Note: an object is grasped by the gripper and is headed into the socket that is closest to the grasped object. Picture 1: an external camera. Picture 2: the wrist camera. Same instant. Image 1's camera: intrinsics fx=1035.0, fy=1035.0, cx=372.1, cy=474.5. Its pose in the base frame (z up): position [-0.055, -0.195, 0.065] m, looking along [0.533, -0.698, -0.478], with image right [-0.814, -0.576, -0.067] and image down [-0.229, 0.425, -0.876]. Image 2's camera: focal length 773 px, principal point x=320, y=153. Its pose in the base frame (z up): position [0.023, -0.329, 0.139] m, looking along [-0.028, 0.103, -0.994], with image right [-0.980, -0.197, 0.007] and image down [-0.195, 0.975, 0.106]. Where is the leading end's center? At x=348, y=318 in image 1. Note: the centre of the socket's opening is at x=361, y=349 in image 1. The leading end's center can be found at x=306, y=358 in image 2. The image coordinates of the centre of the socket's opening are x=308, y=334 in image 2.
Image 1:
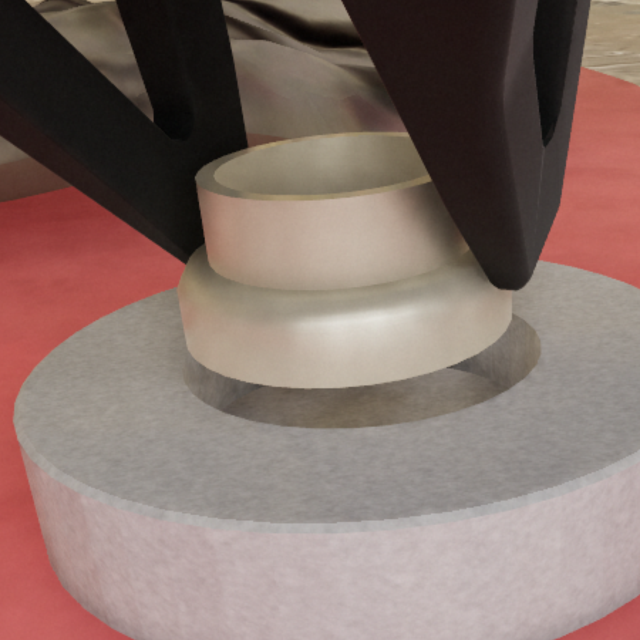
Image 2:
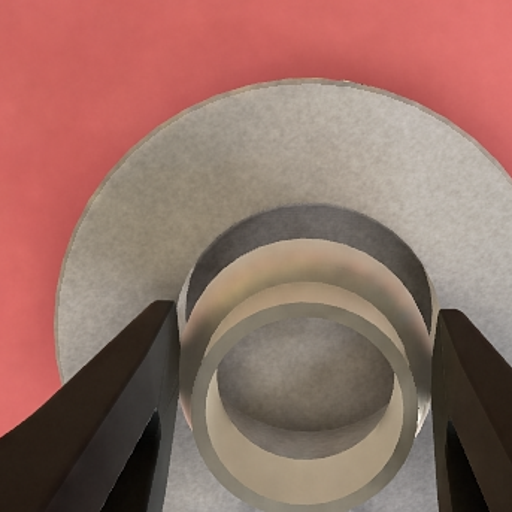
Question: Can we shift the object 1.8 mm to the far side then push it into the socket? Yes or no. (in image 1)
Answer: Yes. It's already straight, so go ahead.
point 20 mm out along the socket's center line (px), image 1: x=348, y=182
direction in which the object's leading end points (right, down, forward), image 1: [0.08, 0.87, 0.50]
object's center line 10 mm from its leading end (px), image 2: x=305, y=386
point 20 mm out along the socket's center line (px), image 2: x=307, y=385
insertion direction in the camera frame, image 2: [-0.01, -0.11, 0.99]
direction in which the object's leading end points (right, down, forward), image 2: [-0.01, -0.13, 0.99]
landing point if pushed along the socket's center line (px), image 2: x=306, y=347
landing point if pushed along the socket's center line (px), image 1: x=351, y=356
